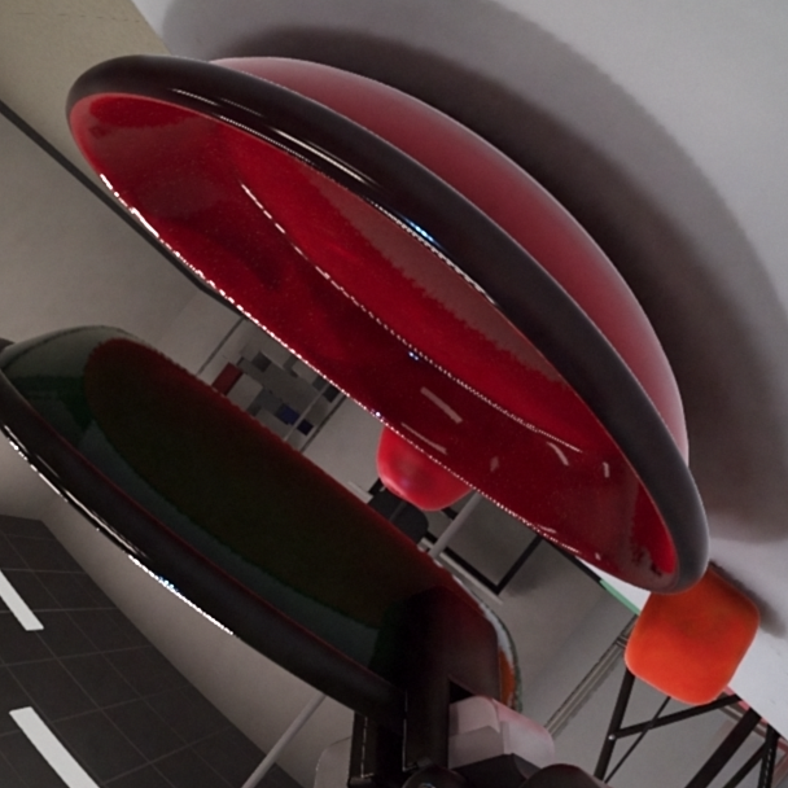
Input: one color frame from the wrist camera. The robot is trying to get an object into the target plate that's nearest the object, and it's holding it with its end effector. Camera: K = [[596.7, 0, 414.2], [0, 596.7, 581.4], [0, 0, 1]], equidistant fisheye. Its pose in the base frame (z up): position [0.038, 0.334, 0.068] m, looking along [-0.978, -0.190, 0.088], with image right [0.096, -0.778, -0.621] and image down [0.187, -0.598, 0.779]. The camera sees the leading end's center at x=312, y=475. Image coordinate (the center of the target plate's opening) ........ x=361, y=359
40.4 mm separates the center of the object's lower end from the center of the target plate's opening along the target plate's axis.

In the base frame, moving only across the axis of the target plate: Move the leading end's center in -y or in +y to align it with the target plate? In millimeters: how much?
+y, 10.8 mm
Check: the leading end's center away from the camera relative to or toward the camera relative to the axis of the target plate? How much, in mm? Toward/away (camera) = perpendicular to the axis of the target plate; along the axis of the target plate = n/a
Unclear from this view: probably between 0.0 mm and 13.0 mm away. A closer look or another angle would help.
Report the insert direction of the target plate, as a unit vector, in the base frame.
[0.00, 0.00, -1.00]
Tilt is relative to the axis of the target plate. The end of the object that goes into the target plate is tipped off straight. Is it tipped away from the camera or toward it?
away
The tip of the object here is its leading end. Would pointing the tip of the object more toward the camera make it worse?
No
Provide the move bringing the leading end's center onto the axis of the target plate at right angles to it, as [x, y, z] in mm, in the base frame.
[6.3, 10.8, 0.0]
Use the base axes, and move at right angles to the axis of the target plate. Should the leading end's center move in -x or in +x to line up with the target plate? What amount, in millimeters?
Can't tell exactly from this view: somewhere between 2.0 mm -x and 8.0 mm +x. A closer look or another angle would help.
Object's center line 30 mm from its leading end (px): x=258, y=545
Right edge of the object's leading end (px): x=491, y=614
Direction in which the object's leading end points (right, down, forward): [0.61, -0.79, -0.01]
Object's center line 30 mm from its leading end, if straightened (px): x=259, y=545
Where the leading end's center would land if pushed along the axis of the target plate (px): x=386, y=381
